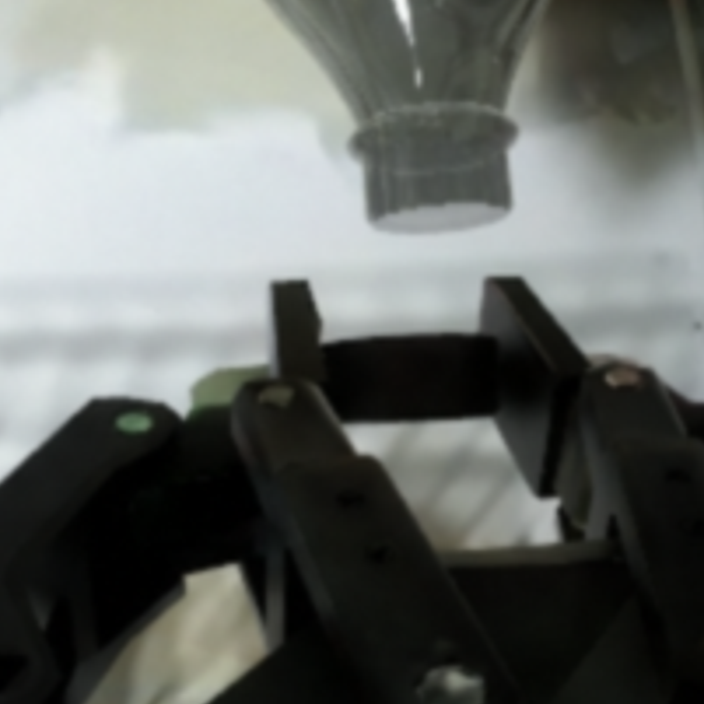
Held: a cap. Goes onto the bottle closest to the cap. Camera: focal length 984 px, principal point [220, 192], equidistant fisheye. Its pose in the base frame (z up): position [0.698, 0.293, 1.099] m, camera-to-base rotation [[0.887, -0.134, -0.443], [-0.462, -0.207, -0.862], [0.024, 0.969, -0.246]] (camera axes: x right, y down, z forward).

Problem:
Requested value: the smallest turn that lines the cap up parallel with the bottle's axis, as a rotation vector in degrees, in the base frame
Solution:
[1, 0, 0]
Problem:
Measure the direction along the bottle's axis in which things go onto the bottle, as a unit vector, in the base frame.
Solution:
[0.00, 0.00, -1.00]
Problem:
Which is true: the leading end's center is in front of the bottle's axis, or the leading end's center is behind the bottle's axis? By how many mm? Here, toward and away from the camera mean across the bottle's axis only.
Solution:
Can't tell exactly from this view: probably between 8 mm in front and 4 mm behind. A closer look or another angle would help.
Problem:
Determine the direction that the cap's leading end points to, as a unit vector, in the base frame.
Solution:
[0.01, -0.01, -1.00]
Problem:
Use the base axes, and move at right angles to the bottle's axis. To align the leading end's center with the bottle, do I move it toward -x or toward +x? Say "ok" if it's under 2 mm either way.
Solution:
+x
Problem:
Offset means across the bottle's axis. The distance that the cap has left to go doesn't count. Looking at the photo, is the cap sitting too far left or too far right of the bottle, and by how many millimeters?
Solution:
Too far left, 7 mm
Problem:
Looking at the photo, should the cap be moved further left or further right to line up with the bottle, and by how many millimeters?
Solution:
Further right, 7 mm
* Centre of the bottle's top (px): [439, 221]
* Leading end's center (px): [406, 343]
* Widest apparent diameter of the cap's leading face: 183 px
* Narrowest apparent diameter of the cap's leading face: 18 px
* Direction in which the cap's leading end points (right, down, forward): [-0.01, -0.97, 0.25]
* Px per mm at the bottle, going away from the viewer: 1.3
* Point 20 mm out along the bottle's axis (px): [447, 341]
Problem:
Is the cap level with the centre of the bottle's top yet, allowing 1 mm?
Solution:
No
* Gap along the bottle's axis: 20 mm
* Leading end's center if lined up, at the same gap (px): [447, 340]
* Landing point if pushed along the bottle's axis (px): [399, 225]
